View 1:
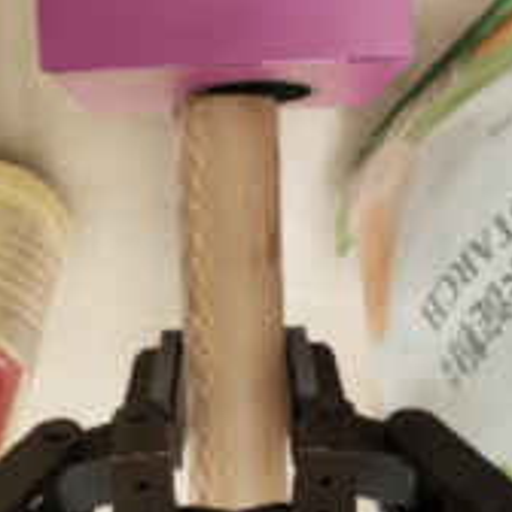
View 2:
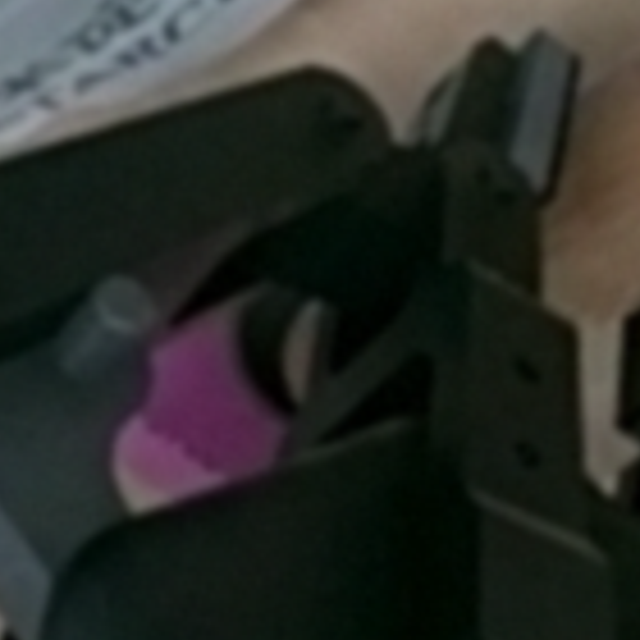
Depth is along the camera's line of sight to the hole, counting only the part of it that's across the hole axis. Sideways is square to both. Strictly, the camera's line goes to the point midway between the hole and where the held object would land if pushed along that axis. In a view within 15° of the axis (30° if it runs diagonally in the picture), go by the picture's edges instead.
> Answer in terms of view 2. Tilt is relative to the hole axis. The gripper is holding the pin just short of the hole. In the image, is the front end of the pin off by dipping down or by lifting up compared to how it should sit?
down
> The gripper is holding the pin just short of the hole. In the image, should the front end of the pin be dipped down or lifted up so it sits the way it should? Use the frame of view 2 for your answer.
up
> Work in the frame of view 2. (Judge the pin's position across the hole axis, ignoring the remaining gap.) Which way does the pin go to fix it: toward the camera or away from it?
Toward the camera, 3.0 mm.
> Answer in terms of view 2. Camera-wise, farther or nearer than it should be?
Farther
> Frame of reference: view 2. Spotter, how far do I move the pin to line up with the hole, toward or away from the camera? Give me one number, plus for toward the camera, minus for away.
+3.0 mm
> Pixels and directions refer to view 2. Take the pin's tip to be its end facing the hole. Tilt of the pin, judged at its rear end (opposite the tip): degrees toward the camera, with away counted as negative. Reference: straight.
-4°
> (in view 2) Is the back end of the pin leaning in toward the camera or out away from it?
away
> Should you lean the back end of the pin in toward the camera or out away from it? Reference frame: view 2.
toward
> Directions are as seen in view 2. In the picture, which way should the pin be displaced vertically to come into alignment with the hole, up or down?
Up
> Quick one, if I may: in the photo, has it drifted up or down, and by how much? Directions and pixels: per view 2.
Down, 7.4 mm
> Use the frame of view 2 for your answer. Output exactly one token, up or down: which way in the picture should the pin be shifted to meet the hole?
up
